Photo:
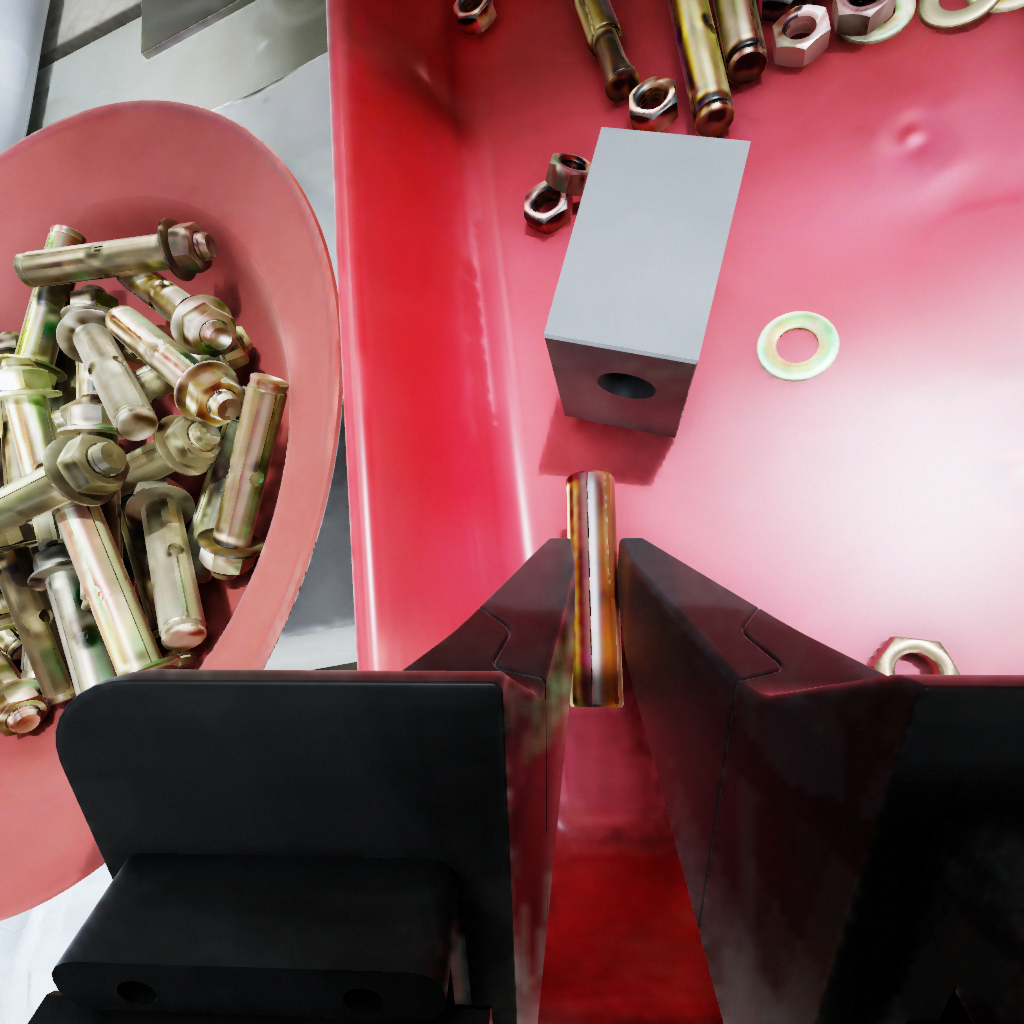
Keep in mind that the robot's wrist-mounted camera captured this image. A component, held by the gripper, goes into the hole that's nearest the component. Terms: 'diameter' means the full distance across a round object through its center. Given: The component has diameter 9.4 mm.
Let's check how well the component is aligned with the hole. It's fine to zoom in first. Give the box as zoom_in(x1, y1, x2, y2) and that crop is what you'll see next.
zoom_in(370, 310, 720, 660)
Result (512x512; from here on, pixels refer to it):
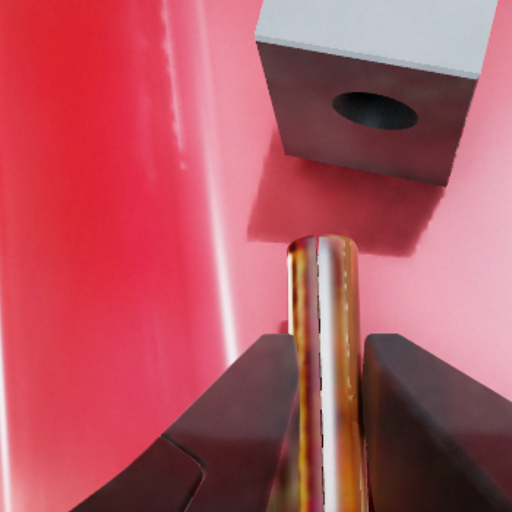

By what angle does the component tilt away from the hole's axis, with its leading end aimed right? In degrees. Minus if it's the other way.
-15

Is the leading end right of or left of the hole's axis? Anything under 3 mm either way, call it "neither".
neither

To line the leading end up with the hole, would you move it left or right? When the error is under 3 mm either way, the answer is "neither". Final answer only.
neither

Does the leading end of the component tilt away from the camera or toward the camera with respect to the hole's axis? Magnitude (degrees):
8° away

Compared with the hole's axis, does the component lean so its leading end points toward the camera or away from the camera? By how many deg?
8° away

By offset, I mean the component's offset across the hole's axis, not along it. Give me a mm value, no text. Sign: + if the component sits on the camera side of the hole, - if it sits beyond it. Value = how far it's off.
-5

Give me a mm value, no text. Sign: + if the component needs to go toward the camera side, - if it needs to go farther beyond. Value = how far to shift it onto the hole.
5

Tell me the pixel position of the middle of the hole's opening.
[374, 111]

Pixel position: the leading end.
[321, 246]

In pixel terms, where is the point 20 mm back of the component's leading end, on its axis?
[325, 394]

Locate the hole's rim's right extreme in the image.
[418, 121]

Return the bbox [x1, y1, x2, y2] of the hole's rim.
[331, 92, 418, 129]

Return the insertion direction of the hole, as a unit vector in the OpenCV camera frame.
[0.26, -0.96, 0.14]

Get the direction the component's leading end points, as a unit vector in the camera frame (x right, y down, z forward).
[0.01, -0.95, 0.30]

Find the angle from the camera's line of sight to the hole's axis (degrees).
68

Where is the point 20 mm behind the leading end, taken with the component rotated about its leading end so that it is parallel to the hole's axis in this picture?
[284, 391]

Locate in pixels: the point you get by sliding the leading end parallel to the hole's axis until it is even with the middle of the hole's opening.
[354, 121]
